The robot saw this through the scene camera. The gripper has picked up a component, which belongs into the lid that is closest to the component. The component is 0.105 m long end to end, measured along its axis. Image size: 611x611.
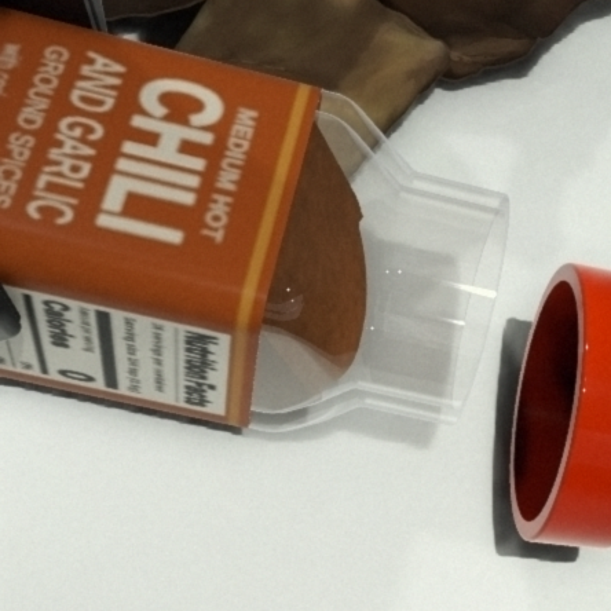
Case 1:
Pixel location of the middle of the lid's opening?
(545, 400)
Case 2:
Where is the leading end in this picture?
(479, 310)
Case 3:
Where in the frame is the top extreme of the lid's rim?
(564, 278)
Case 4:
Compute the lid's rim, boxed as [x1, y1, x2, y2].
[516, 281, 578, 521]
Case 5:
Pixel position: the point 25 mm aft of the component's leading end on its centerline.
(324, 274)
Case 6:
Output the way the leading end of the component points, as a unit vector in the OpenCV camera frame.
[0.96, 0.22, 0.15]
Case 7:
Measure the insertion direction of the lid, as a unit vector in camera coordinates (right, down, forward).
[0.97, 0.15, 0.20]
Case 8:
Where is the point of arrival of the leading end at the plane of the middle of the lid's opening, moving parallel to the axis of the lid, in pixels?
(549, 321)
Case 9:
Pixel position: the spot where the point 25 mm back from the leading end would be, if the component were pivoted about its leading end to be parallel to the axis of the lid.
(322, 284)
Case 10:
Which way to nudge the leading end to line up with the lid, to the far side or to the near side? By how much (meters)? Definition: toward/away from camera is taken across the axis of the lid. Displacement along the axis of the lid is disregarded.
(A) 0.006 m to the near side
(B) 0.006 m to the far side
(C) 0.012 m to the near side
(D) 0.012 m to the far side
A
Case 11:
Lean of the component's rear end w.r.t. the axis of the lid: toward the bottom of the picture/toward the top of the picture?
Up
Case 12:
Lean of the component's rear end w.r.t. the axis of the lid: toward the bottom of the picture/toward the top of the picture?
Up
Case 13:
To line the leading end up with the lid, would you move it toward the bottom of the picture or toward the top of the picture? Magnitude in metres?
0.012 m down
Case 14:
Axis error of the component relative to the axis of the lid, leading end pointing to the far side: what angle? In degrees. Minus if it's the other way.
-2
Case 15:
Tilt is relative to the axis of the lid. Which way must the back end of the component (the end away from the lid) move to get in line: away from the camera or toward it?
Toward it
